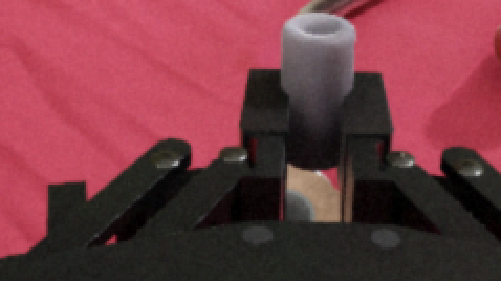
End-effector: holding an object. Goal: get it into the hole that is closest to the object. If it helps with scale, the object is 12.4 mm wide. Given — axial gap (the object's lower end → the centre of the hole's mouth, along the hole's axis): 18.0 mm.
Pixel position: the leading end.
[313, 154]

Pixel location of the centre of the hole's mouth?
[276, 219]

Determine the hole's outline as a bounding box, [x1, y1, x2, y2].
[241, 191, 310, 248]

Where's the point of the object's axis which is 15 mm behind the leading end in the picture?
[316, 78]

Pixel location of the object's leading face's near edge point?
[321, 173]

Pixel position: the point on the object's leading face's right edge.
[348, 152]

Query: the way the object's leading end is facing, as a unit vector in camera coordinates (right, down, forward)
[-0.03, 0.92, 0.38]

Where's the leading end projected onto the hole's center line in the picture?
[260, 157]

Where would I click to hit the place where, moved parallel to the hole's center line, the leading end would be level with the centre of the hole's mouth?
[325, 217]

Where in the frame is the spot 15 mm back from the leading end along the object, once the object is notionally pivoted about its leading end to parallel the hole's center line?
[302, 94]

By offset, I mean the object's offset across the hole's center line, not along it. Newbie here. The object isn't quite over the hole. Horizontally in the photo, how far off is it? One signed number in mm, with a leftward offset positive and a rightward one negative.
-9.3 mm

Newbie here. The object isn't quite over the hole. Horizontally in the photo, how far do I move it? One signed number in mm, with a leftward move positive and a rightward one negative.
+9.3 mm

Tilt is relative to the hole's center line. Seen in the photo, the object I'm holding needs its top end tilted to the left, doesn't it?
Yes

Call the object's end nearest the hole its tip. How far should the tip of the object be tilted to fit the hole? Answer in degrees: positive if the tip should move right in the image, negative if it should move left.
+11.9°

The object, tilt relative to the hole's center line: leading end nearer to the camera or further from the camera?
nearer

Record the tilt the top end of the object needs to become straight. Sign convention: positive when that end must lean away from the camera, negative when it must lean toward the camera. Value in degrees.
-15.6°

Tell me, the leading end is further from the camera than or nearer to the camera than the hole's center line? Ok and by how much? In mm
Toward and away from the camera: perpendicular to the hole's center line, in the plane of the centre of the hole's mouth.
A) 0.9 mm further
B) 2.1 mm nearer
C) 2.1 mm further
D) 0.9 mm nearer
B

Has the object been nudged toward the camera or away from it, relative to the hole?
Toward it
